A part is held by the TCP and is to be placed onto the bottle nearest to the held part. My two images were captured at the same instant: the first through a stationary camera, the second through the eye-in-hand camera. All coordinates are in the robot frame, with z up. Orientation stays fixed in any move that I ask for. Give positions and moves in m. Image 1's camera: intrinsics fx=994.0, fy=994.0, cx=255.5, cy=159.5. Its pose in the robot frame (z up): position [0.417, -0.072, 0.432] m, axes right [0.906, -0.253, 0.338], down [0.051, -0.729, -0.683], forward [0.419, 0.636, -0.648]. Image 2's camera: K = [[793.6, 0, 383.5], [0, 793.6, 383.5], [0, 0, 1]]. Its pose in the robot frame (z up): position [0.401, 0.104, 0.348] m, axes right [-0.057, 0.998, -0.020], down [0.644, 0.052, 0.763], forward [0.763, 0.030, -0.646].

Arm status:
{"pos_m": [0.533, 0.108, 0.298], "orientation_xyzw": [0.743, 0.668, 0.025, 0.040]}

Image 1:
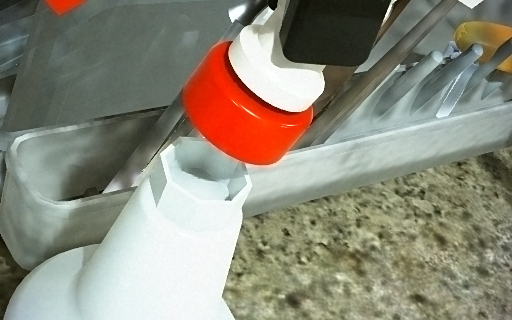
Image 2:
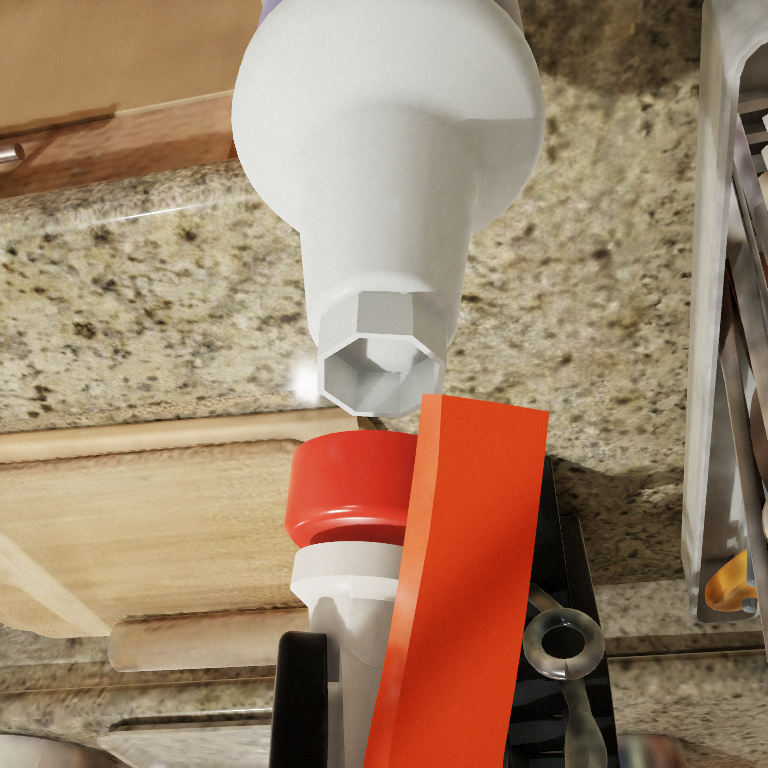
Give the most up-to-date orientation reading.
[0.743, 0.668, 0.025, 0.040]
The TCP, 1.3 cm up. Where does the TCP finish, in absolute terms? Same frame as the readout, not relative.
[0.533, 0.108, 0.311]
